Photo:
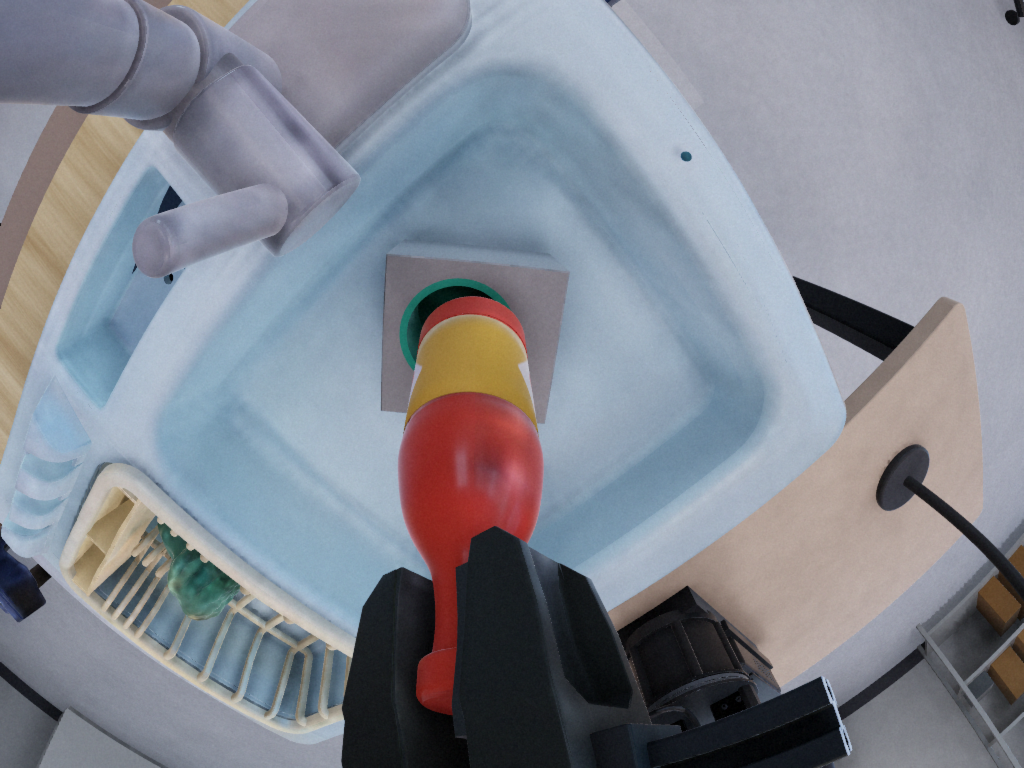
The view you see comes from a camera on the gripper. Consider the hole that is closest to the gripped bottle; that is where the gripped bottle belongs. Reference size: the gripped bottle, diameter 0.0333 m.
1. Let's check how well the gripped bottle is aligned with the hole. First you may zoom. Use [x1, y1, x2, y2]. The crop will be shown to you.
[270, 250, 610, 590]
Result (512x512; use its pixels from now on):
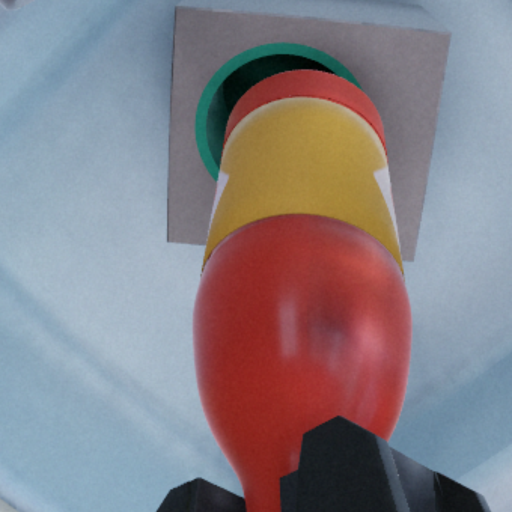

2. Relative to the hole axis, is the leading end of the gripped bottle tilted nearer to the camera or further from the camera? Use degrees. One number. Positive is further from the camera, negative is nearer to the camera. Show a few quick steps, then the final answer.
Leading end at (304, 137)
50 mm back along its center line: (302, 305)
If it were straight, that would be at (306, 244)
The difference has a component of 65.5 px further from the camera
At about 5.75 px/mm, that's 65.5 / 5.75 = 11.4 mm
Its rear end leans asin(11.4 / 50) = 13° that way, so its leading end points nearer to the camera
Final answer: -13

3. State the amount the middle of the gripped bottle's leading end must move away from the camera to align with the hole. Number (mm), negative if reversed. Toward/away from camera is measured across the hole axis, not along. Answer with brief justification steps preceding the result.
Leading end at (304, 137), hole at (283, 130)
Gap along the axis ≈ 5.5 mm
Pushed straight in, it lands at (304, 129)
Its miss has a component of 1.8 px nearer to the camera
Scale that way ≈ 4.36 px/mm
Offset = 1.8 / 4.36 = 0.4 mm
Final answer: 0.4
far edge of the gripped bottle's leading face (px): (302, 200)
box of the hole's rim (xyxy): [205, 54, 360, 201]
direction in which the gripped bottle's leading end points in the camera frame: [-0.06, -0.60, 0.80]
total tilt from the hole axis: 13°
